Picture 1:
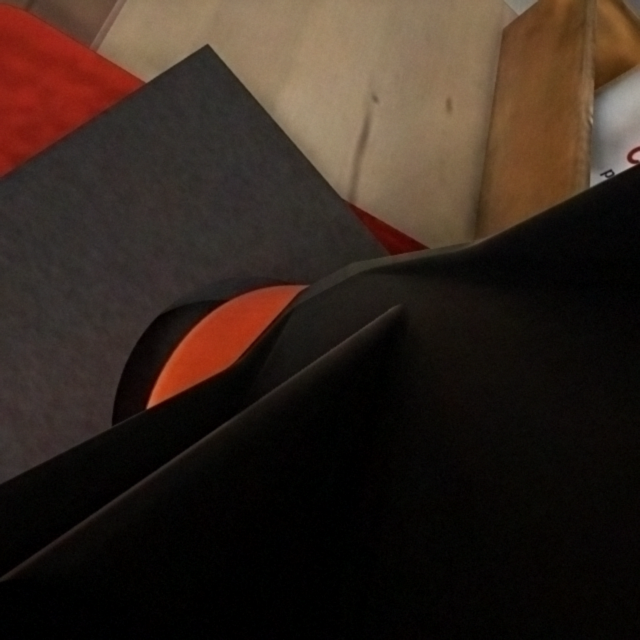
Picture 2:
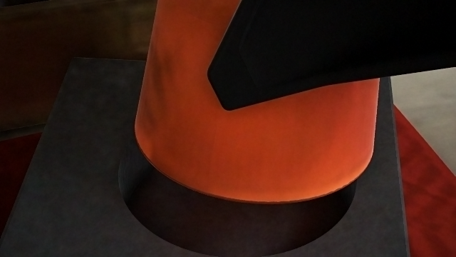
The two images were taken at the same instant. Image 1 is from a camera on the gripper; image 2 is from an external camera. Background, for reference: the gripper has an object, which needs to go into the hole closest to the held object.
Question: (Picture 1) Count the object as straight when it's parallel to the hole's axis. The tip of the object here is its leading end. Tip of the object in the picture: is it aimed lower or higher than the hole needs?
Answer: higher

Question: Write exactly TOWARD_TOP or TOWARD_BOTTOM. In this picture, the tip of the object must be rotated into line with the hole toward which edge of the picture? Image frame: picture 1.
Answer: TOWARD_BOTTOM

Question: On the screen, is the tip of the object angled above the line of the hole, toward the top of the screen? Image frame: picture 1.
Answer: Yes

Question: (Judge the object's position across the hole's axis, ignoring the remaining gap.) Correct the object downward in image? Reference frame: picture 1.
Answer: No

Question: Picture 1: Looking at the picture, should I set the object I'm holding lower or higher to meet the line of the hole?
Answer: higher

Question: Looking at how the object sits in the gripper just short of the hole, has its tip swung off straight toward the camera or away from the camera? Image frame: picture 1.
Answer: Its tip has swung 2° toward the camera.
